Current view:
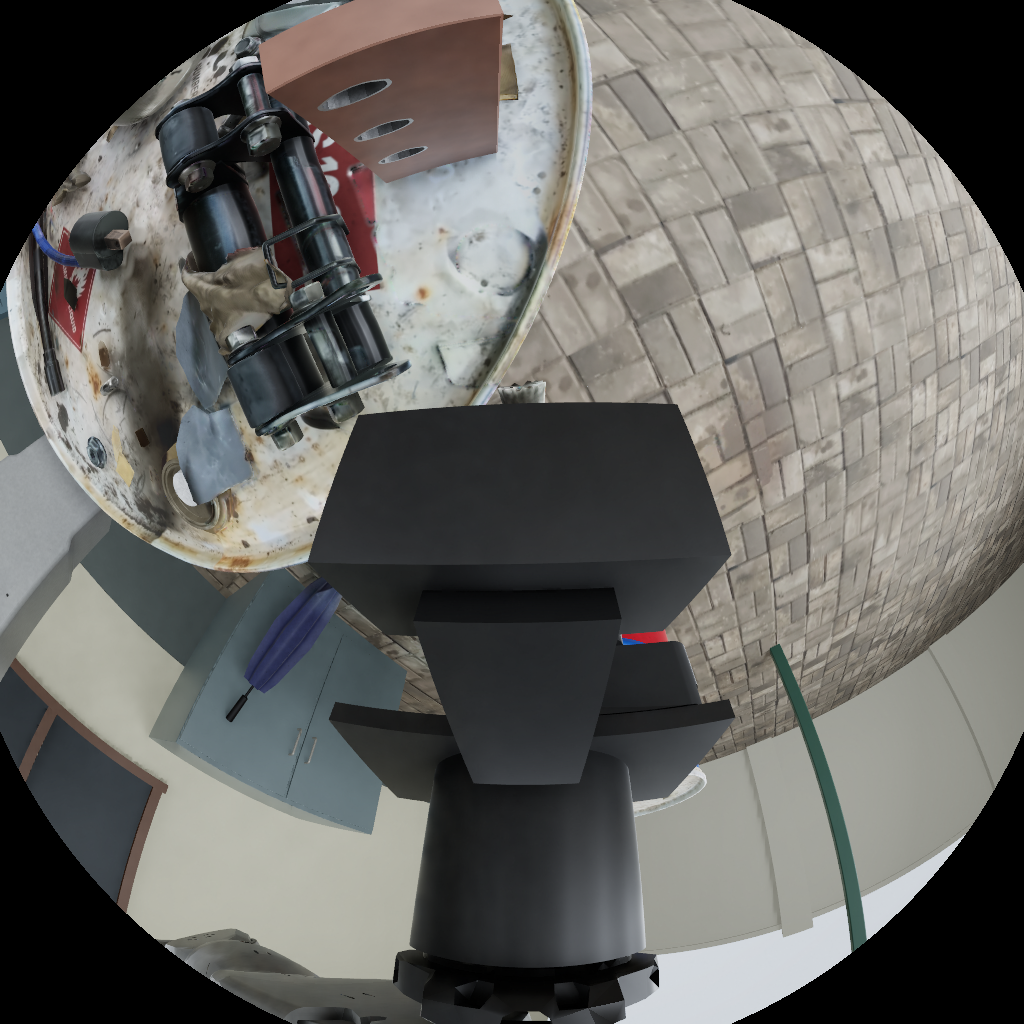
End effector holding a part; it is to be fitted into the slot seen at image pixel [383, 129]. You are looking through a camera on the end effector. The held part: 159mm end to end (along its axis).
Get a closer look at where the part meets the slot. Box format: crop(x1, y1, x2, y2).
crop(230, 0, 680, 450)
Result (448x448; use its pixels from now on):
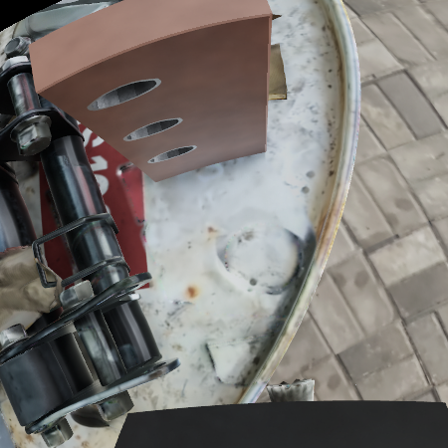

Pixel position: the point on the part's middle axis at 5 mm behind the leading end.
(291, 394)

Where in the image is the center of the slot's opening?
(152, 129)

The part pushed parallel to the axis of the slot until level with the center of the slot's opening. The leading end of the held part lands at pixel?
(216, 97)

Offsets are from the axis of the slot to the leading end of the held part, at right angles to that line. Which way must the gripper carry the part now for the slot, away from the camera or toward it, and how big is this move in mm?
Away from the camera, 11.3 mm.

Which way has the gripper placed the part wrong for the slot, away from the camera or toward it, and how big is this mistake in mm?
Toward the camera, 11.3 mm.

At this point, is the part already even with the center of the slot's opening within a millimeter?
no

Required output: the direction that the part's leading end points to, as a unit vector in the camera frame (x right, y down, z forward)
[-0.06, -0.80, -0.60]

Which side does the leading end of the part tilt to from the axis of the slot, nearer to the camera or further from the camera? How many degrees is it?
4° nearer

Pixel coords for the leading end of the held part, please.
(290, 380)

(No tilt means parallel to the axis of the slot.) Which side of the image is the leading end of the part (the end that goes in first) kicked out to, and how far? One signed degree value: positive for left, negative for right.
-9°

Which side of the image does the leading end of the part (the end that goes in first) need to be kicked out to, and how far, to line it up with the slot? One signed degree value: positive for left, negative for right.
9°

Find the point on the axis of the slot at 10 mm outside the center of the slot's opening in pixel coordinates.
(158, 150)
